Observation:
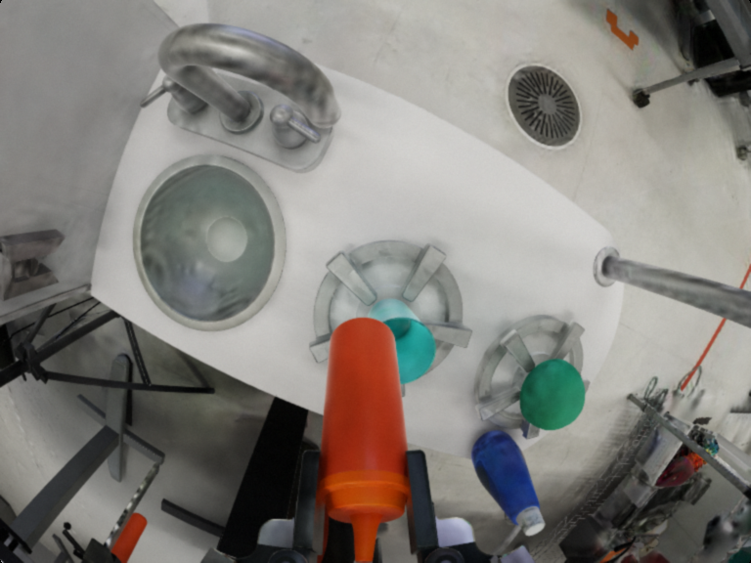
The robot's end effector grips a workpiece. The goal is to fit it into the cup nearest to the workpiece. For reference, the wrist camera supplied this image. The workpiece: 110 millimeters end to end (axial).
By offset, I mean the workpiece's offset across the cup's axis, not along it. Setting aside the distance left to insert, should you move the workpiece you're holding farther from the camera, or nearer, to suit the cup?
Farther
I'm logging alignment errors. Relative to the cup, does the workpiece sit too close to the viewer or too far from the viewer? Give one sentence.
It sits too close to the viewer.
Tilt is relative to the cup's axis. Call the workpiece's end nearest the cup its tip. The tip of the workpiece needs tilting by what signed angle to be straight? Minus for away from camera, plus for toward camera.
-17.1°
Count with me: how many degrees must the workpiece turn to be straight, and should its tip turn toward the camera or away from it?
17.1 degrees, away from the camera.
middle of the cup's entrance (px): (399, 352)
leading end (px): (362, 342)
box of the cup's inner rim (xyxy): [365, 319, 433, 382]
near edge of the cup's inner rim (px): (393, 319)
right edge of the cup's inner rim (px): (434, 345)
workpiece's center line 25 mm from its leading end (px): (364, 375)
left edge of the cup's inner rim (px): (365, 359)
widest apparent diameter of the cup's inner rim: 70 px
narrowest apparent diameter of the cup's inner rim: 63 px
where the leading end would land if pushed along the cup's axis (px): (361, 324)
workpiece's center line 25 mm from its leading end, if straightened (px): (363, 362)
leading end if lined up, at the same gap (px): (406, 374)
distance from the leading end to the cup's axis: 31.8 mm
